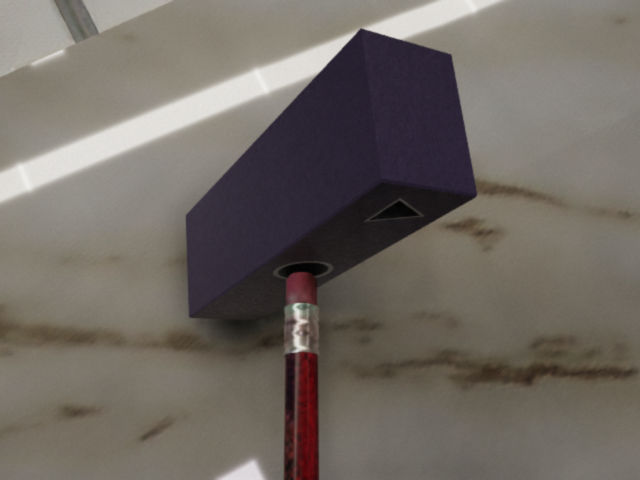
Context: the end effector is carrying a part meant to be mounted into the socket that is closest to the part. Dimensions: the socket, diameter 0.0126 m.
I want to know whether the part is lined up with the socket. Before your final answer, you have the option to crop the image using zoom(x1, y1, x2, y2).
zoom(170, 190, 370, 390)
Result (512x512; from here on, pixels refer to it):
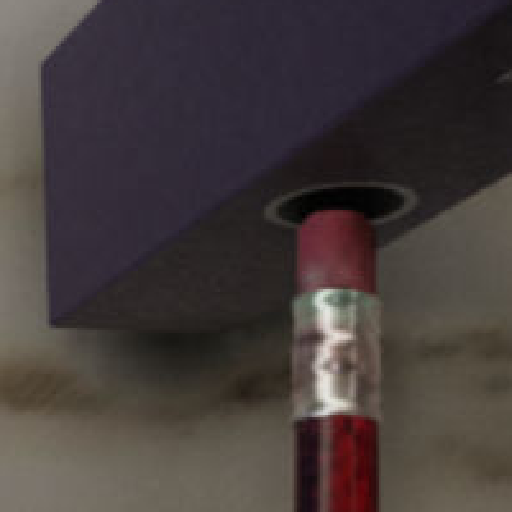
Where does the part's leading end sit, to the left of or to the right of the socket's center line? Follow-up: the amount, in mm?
left, 0.5 mm
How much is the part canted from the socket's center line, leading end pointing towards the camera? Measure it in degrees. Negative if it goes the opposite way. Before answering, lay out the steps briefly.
If it were straight, the part would be seen about 73° from end-on
It's seen about 69° from end-on
Its rear end leans 73 - 69 = 4° nearer to the camera, so its leading end points further from the camera
Answer: -4
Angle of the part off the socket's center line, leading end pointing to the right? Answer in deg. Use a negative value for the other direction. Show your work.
Leading end at [337, 220]
20 mm back along its center line: [336, 433]
If it were straight, that would be at [356, 436]
The difference has a component of 19.2 px to the left
At about 11.34 px/mm, that's 19.2 / 11.34 = 1.7 mm
Its rear end leans asin(1.7 / 20) = 5° that way, so its leading end points to the right
Answer: 5
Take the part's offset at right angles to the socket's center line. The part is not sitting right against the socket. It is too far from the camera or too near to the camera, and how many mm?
Too near to the camera, by 8.1 mm.
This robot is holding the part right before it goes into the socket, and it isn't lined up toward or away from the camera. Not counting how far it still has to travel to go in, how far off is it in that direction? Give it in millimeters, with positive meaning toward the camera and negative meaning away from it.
+8.1 mm
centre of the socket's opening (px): [341, 206]
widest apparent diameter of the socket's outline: 130 px
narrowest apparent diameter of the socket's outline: 38 px
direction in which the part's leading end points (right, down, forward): [-0.01, -0.91, 0.41]
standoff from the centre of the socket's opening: 3.8 mm
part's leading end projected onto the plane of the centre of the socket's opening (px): [333, 181]
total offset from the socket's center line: 8.2 mm
